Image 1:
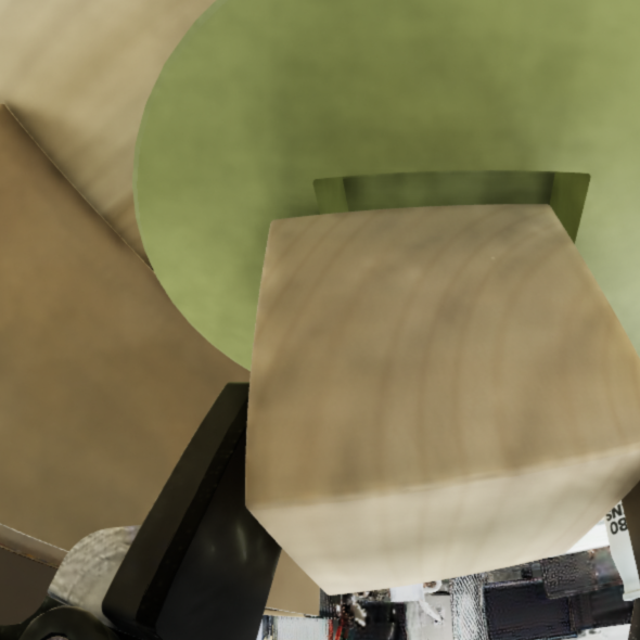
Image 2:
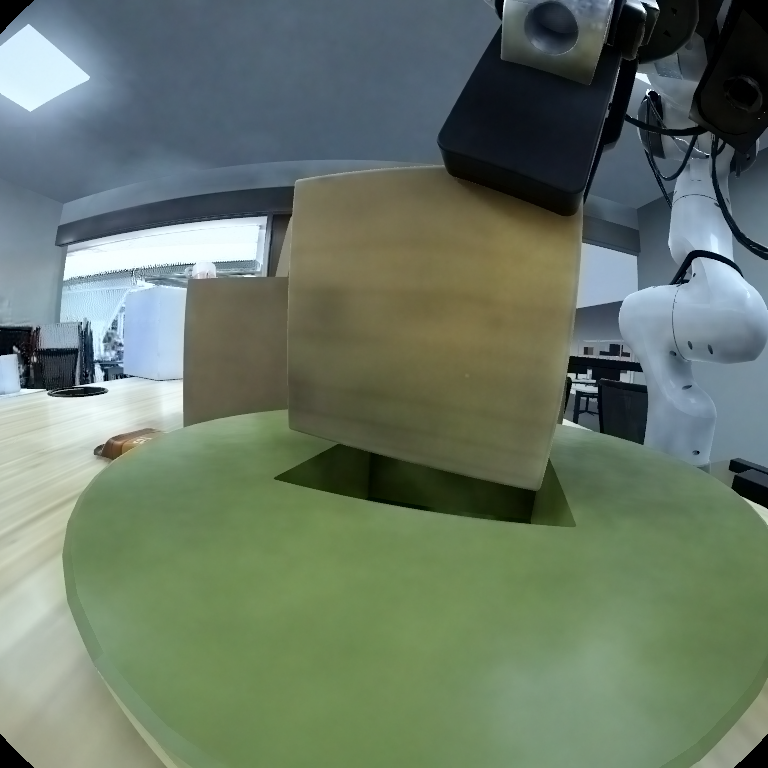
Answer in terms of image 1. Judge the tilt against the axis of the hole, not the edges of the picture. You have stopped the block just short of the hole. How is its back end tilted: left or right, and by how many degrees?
Right, 9°
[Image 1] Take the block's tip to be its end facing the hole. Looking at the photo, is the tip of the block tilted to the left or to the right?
To the left.
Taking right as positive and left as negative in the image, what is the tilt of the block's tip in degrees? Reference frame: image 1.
-9°
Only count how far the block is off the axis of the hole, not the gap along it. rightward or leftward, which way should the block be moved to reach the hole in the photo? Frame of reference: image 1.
rightward
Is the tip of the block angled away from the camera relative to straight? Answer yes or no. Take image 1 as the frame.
yes
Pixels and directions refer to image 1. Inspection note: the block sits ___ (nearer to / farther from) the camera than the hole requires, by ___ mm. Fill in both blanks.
Farther from, 2.9 mm
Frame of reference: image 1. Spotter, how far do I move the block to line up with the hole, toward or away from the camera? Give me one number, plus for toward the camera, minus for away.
+2.9 mm
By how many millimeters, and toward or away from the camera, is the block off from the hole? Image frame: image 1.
2.9 mm away from the camera.
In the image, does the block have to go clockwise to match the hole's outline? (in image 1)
No.
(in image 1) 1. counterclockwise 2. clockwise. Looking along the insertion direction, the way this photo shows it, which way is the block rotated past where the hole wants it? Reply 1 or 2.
2
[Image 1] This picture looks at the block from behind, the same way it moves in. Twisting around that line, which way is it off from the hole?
Clockwise.
